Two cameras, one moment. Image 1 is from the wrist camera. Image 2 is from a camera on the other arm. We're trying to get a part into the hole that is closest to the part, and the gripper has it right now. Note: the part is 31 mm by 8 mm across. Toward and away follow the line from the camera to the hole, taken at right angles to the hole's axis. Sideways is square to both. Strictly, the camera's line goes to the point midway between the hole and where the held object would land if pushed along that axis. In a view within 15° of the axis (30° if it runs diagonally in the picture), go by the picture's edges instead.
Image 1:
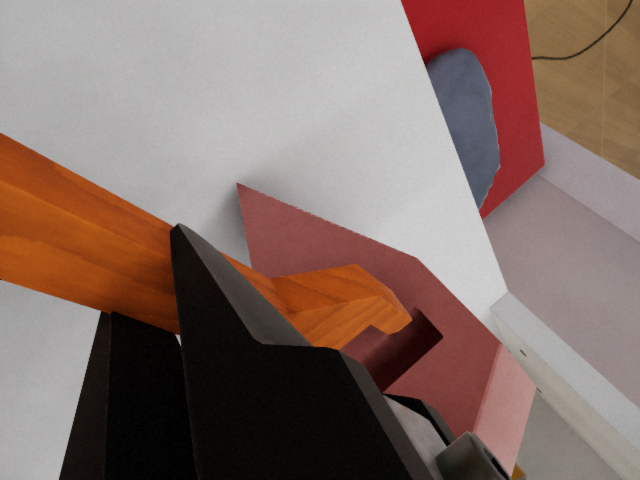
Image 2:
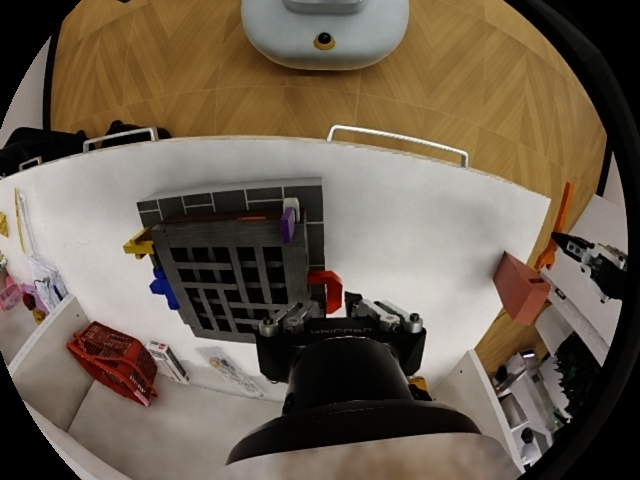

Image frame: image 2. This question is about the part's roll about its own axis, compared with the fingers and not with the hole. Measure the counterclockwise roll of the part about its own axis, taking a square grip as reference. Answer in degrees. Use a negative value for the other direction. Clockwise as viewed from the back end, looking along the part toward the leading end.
-3
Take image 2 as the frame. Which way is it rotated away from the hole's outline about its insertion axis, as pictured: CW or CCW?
CW
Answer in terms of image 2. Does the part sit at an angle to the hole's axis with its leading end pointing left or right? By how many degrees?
1 deg right
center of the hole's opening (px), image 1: (376, 369)
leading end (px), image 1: (342, 352)
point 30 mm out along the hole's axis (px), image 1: (312, 337)
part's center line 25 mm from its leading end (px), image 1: (270, 322)
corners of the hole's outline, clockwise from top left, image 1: (313, 399), (415, 305), (444, 337), (335, 435)
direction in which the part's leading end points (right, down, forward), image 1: [0.50, 0.38, 0.78]
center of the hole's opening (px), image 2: (536, 280)
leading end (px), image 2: (542, 269)
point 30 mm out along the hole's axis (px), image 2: (546, 260)
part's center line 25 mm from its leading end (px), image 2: (549, 251)
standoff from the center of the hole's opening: 0.0179 m
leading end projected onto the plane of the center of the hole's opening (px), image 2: (536, 280)
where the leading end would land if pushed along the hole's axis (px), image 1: (376, 370)
